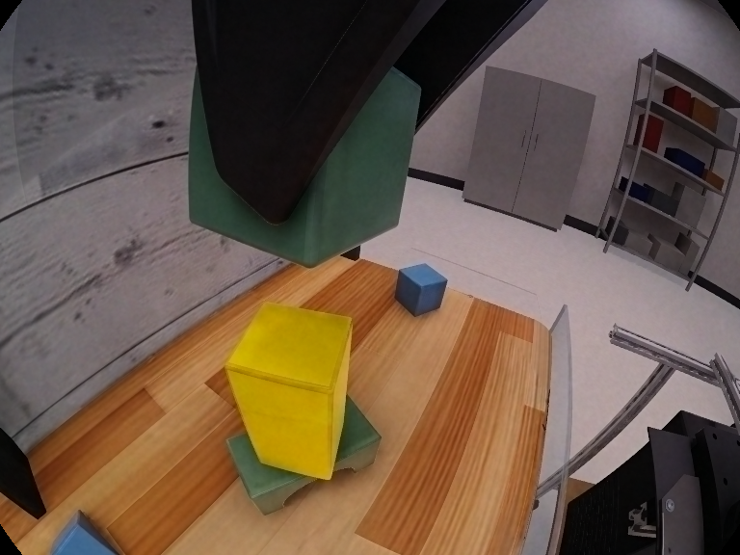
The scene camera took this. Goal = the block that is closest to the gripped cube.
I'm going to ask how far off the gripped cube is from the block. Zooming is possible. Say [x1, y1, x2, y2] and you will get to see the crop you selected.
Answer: [140, 100, 530, 490]
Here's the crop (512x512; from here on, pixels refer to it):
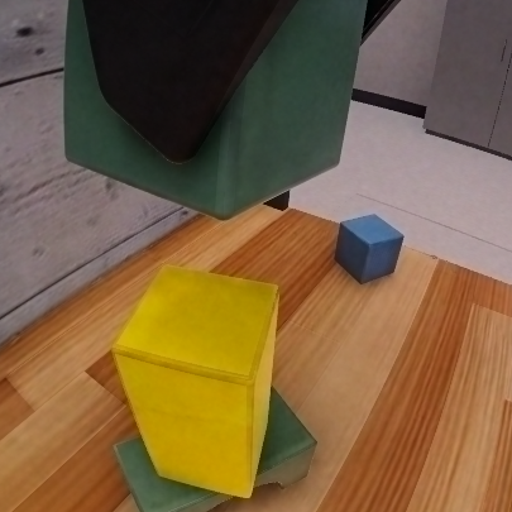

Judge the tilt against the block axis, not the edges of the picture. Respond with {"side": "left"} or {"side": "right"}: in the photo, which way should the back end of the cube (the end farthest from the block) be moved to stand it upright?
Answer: {"side": "left"}

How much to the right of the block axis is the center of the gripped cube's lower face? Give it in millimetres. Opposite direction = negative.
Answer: +1.9

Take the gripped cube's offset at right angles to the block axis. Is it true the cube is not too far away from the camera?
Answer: Yes

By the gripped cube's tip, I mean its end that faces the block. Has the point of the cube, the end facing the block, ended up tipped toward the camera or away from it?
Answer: Toward the camera

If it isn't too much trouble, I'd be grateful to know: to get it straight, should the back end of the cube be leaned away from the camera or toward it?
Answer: Toward

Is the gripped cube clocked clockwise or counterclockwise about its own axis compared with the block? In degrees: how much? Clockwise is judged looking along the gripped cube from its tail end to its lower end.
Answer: 21 deg clockwise

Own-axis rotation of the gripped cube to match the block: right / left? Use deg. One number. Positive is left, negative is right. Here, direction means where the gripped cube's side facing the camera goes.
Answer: -21

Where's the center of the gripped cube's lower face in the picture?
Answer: (206, 163)

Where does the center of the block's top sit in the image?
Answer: (200, 313)

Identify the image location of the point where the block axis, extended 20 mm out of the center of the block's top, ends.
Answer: (195, 230)

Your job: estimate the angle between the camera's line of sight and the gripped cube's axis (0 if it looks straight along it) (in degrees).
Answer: 73

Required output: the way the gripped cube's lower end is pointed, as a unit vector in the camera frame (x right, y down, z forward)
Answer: [-0.14, 0.89, 0.43]

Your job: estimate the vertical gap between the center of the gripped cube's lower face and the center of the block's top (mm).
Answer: 35.7

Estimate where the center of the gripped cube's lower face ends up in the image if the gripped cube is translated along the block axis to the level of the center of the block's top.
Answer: (211, 339)
